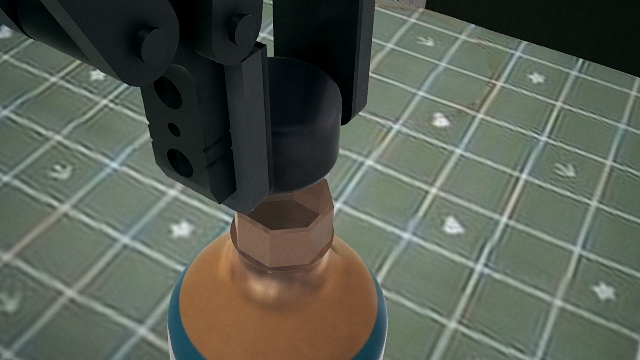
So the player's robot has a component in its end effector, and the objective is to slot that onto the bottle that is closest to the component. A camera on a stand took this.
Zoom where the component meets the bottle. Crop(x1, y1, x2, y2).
crop(120, 70, 370, 320)
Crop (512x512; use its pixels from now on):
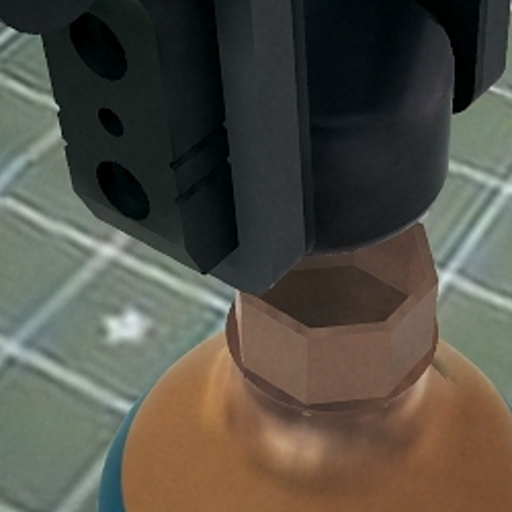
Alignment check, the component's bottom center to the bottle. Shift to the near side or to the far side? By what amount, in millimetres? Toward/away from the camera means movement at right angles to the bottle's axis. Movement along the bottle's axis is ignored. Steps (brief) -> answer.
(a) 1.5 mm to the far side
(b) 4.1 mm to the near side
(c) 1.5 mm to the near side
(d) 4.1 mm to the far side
Bottom at [314, 173], bottle at [334, 261]
Gap along the axis ≈ 12.4 mm
Pushed straight on, it lands at [312, 251]
Its miss has a component of 9.3 px to the far side
Scale that way ≈ 6.15 px/mm
Offset = 9.3 / 6.15 = 1.5 mm
Final answer: c
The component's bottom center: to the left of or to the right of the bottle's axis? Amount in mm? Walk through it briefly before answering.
Bottom at [314, 173], bottle at [334, 261]
Gap along the axis ≈ 12.4 mm
Pushed straight on, it lands at [312, 251]
Its miss has a component of 22.9 px left
Scale that way ≈ 8.56 px/mm
Offset = 22.9 / 8.56 = 2.7 mm
Final answer: 2.7 mm left
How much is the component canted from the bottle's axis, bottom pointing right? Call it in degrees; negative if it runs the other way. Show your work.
Bottom at [314, 173]
10 mm back along its center line: [311, 100]
If it were straight, that would be at [316, 103]
The difference has a component of 4.8 px left
At about 9.43 px/mm, that's 4.8 / 9.43 = 0.5 mm
Its tail end leans asin(0.5 / 10) = 3° that way, so its bottom points right
Final answer: 3
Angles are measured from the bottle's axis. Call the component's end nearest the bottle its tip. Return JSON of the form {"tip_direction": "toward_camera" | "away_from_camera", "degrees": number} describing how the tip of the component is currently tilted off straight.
{"tip_direction": "toward_camera", "degrees": 3}
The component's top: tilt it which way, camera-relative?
Toward the camera.
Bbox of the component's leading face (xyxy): [180, 94, 446, 263]
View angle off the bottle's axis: 44°
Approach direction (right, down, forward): [-0.07, 0.71, 0.70]
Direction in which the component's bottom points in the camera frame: [-0.02, 0.74, 0.67]
